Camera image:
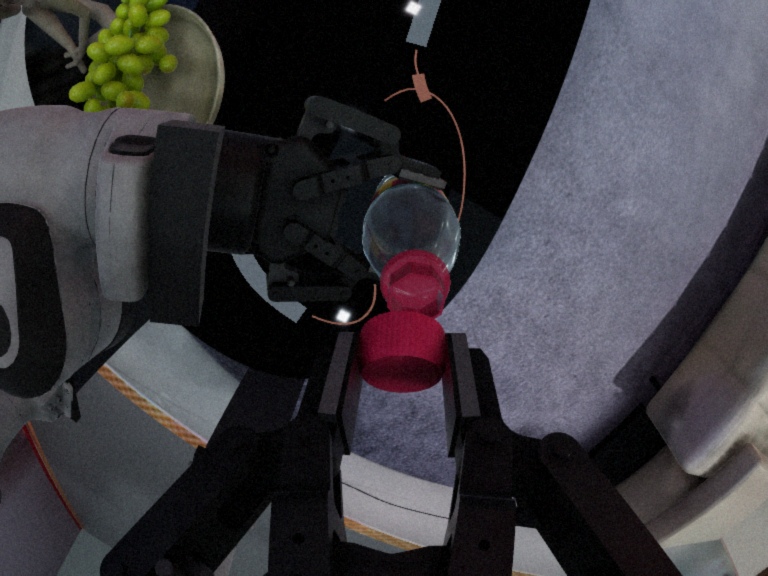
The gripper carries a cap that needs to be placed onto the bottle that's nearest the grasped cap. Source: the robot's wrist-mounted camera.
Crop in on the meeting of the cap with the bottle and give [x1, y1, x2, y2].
[310, 250, 490, 430]
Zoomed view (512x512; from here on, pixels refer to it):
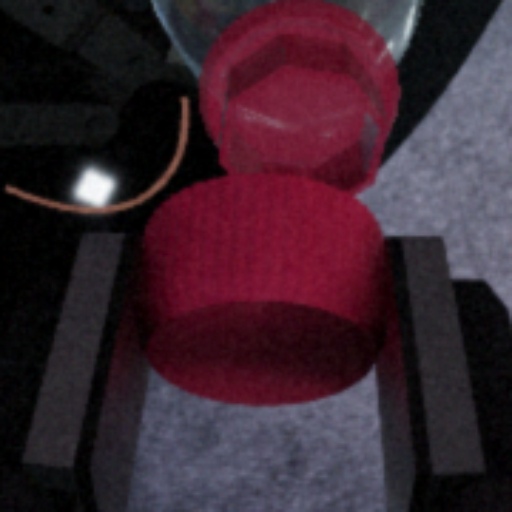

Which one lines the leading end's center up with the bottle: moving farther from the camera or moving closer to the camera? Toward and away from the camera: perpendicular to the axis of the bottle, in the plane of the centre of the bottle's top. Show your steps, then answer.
Leading end at [263, 246], bottle at [302, 144]
Gap along the axis ≈ 21.4 mm
Pushed straight on, it lands at [264, 164]
Its miss has a component of 19.0 px farther from the camera
Scale that way ≈ 6.1 px/mm
Offset = 19.0 / 6.1 = 3.1 mm
Answer: Closer

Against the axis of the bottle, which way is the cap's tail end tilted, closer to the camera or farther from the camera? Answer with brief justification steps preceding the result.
If it were straight, the cap would be seen about 34° from end-on
It's seen about 56° from end-on
Its tail end leans 56 - 34 = 22° farther from the camera, so its leading end points closer to the camera
Answer: Farther

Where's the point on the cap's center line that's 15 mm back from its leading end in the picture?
[261, 351]

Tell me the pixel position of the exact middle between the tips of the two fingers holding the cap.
[261, 325]

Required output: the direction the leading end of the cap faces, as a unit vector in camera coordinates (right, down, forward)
[0.05, -0.75, 0.66]

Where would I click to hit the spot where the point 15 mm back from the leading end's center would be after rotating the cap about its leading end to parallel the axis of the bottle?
[262, 318]
